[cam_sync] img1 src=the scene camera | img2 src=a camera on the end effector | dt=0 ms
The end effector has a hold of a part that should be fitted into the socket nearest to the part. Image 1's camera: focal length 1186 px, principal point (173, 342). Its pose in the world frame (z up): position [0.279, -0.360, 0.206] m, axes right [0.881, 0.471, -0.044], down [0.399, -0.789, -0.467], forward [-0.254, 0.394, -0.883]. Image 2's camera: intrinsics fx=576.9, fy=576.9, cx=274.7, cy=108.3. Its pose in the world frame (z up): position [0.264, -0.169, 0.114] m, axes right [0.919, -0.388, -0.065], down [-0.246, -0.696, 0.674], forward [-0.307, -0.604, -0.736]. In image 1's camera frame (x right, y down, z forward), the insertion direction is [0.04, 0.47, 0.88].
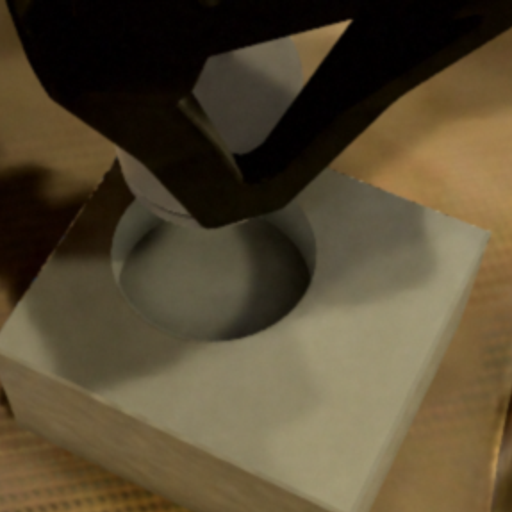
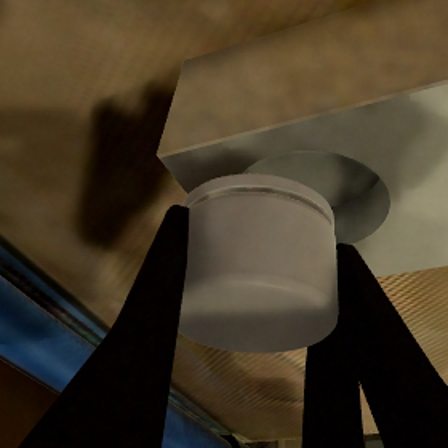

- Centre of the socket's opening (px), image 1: (213, 251)
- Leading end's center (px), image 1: (210, 150)
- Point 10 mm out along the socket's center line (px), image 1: (212, 218)
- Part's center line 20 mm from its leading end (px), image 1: (202, 79)
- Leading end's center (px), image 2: (257, 218)
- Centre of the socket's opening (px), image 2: (309, 204)
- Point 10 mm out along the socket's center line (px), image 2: (308, 242)
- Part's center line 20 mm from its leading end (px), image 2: (250, 315)
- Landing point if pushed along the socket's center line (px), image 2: (261, 178)
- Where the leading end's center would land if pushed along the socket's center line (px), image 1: (211, 186)
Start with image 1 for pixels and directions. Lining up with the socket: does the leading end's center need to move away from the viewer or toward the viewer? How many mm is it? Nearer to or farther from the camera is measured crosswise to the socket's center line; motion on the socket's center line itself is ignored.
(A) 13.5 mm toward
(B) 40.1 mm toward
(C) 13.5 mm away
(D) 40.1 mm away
A
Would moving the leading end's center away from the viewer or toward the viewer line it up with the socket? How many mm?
Toward, 13.5 mm
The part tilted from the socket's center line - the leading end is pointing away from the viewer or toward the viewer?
Away
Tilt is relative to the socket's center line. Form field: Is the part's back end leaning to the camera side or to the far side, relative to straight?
The back end leans 4° to the camera side.
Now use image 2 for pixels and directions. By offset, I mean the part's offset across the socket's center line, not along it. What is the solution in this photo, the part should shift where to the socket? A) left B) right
B
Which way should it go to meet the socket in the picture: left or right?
Right
